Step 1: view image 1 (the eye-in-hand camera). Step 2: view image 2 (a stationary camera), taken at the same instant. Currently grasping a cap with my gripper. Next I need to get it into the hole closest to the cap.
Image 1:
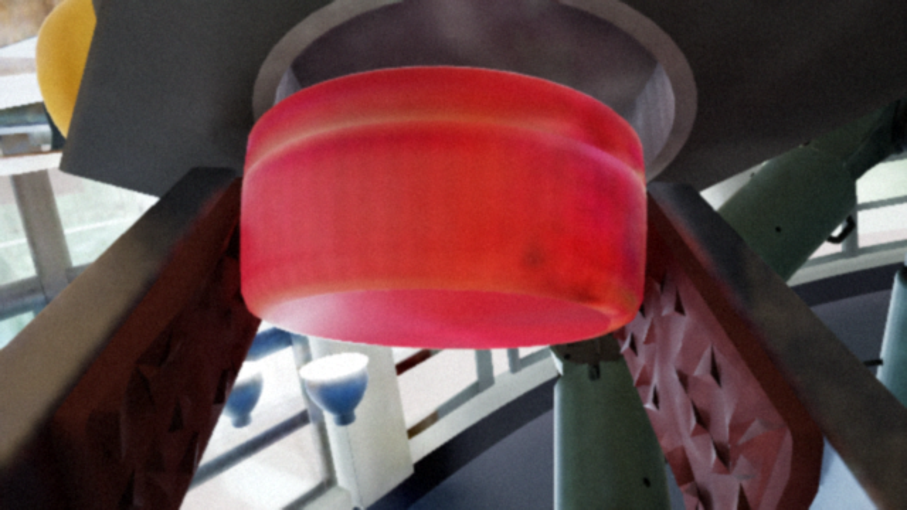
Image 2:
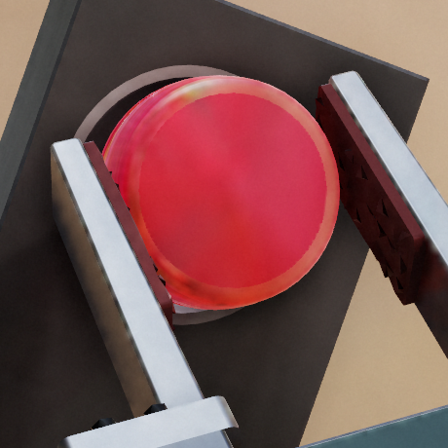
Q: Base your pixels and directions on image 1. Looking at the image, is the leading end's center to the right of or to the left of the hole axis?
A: left
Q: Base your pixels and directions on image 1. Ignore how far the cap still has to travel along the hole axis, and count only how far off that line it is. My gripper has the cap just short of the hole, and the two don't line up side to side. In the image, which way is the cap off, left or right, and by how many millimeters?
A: Left, 3 mm
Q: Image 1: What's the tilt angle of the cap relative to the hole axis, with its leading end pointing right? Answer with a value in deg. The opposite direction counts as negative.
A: 0.4
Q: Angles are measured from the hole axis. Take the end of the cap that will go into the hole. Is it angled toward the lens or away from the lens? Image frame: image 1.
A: Toward the lens
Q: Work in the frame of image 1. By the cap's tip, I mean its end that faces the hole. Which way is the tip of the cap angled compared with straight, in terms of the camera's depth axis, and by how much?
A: Toward the camera, 7.7°
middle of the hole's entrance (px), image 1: [472, 140]
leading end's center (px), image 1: [445, 168]
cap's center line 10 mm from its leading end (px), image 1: [443, 257]
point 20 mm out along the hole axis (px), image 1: [472, 312]
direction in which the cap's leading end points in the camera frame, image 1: [0.02, -0.96, 0.27]
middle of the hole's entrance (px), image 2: [186, 195]
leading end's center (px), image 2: [207, 193]
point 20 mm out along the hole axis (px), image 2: [219, 207]
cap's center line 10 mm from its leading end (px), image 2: [222, 191]
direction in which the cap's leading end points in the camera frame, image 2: [-0.21, 0.02, 0.98]
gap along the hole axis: 4 mm
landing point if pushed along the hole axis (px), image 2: [201, 191]
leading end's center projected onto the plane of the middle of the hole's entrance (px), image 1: [446, 140]
